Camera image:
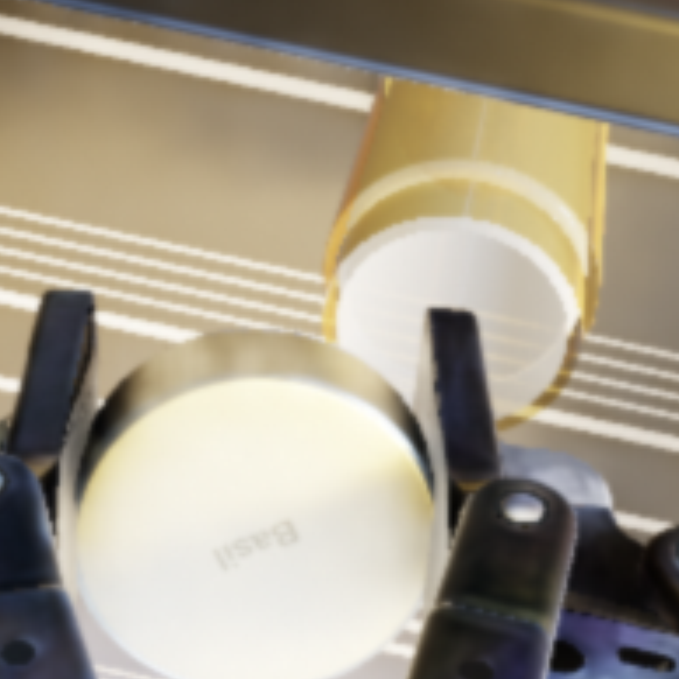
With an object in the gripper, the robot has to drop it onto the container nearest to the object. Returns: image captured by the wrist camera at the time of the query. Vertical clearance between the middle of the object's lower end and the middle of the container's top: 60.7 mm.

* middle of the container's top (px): (457, 292)
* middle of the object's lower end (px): (255, 490)
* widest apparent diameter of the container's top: 271 px
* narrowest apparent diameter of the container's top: 230 px
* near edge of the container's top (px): (490, 173)
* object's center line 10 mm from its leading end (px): (255, 530)
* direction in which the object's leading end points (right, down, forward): [-0.05, -0.46, 0.89]
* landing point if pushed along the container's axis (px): (331, 247)
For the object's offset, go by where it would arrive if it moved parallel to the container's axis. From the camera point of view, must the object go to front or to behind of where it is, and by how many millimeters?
To behind, 2.4 mm
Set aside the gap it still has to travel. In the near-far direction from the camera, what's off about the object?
It's too near the camera.
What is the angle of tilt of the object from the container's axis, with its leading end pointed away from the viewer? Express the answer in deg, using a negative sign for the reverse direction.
+12
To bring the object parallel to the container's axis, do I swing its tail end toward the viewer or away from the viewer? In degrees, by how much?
12° away
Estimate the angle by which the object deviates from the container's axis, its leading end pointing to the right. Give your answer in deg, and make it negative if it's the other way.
-10
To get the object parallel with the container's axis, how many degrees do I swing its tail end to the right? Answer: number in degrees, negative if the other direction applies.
-10
